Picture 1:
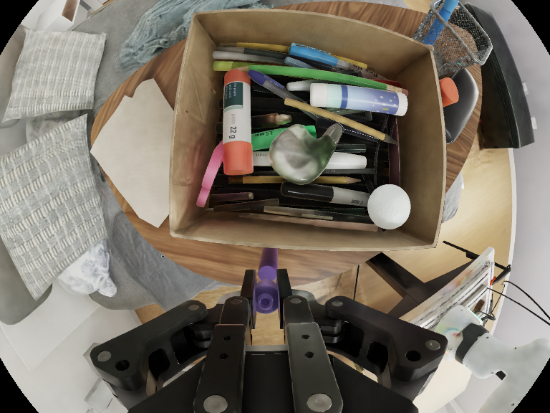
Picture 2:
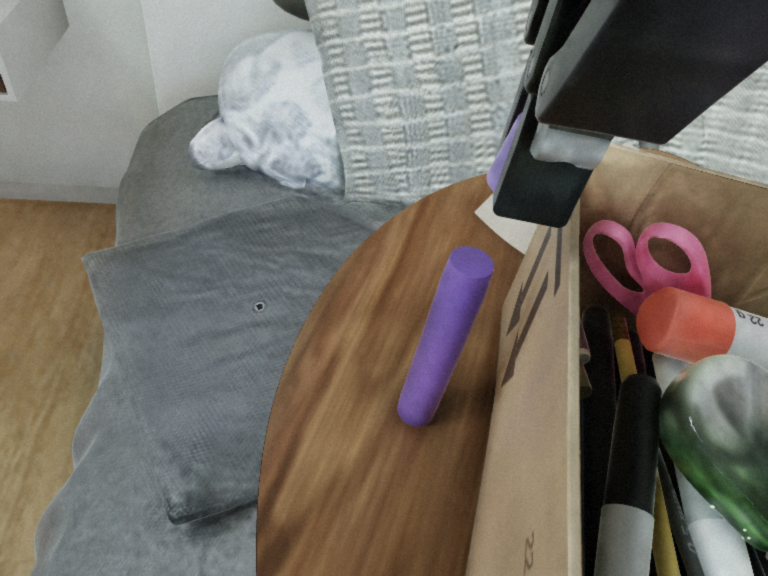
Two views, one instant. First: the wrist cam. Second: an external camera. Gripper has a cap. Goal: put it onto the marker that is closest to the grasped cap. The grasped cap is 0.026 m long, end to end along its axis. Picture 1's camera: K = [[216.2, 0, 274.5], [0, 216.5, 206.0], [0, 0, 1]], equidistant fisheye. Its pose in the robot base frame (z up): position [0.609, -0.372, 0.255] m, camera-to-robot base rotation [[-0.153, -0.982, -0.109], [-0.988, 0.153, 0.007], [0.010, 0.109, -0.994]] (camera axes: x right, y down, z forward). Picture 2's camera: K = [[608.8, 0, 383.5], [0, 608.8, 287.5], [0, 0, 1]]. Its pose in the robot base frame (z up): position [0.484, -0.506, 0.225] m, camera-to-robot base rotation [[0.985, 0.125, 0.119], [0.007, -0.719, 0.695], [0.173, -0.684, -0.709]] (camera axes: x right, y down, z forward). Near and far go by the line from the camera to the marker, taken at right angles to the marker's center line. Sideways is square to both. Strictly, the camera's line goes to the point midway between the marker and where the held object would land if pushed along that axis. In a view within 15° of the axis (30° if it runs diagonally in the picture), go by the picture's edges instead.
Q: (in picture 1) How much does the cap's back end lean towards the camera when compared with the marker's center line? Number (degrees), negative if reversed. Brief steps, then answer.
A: If it were straight, the cap would be seen about 28° from end-on
It's seen about 17° from end-on
Its back end leans 28 - 17 = 11° towards the camera, so its leading end points away from the camera
Answer: 11
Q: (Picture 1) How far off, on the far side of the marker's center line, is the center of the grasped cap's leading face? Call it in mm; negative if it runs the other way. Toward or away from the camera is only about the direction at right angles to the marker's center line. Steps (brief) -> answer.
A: Picture 1: leading end at [266, 289], marker at [267, 274]
Picture 2: leading end at [508, 188], marker at [472, 261]
Let g be the gap along the axis, d the offset away from picture 1's camera, and s the offset to the right in picture 1
s ≈ -0.1 mm
In picture 1 it looks 10.9 mm out along the axis: 0.41 g + 0.91 d = 10.9
In picture 2 it looks 24.5 mm out along the axis: 0.76 g - 0.08 d - 0.64 s = 24.5
Solving: g = 31.9 mm, d = -2.4 mm
Answer: -2.4
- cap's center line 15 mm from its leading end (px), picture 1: [266, 296]
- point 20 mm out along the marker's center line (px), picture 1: [266, 285]
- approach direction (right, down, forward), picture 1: [-0.01, -0.11, 0.99]
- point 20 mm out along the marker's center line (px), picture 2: [489, 216]
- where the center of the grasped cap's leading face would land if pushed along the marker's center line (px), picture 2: [479, 263]
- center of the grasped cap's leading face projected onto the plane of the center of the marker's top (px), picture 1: [267, 271]
